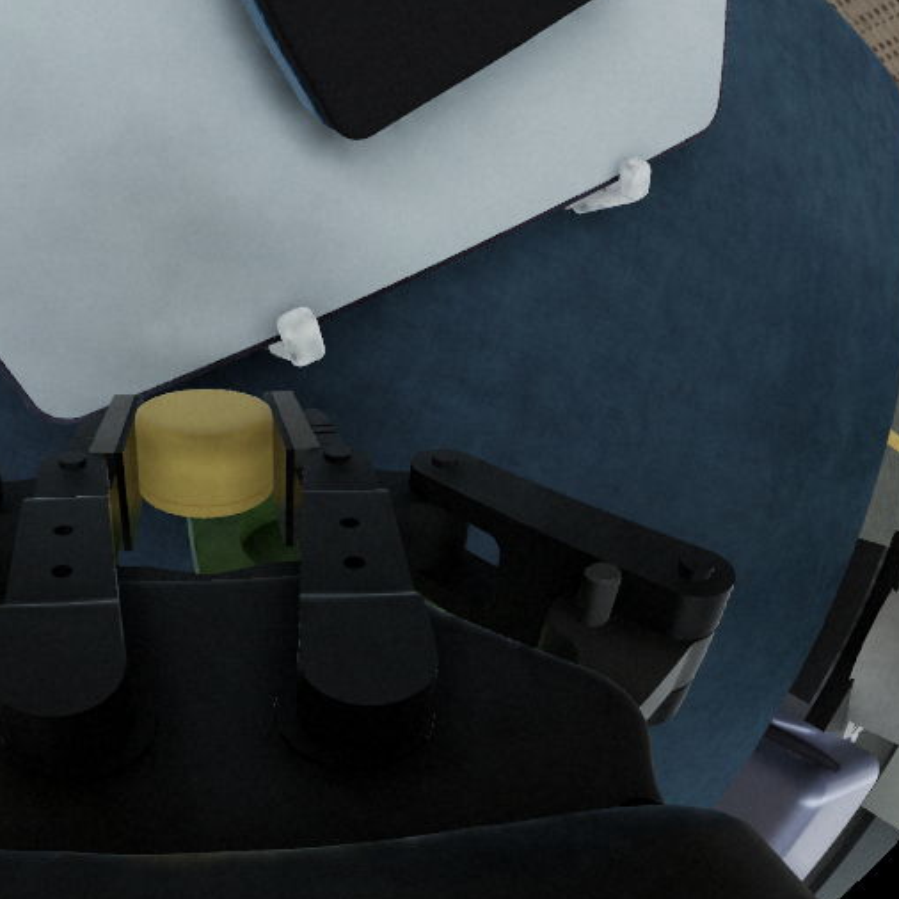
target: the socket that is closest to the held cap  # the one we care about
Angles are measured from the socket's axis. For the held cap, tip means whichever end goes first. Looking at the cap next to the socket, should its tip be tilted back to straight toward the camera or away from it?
Its tip should be tilted back away from the camera.

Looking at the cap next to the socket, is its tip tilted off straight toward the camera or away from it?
Its tip is tilted off toward the camera.

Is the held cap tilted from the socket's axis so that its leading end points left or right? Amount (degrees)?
Right, 1 deg

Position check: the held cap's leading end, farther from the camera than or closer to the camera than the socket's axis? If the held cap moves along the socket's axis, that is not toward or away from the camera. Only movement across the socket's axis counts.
Closer

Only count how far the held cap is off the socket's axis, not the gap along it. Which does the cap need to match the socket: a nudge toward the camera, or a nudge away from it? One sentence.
It needs a nudge away from the camera.

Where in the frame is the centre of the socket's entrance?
(302, 531)

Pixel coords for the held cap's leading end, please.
(206, 484)

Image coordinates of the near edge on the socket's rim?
(305, 578)

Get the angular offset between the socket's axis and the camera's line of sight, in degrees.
44 deg

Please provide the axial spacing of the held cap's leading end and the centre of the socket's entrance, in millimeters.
25.0 mm

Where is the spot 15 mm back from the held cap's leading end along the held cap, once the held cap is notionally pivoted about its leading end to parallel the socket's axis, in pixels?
(203, 432)

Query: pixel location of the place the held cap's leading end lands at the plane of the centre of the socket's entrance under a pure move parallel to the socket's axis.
(210, 555)

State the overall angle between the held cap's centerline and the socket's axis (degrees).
14 deg
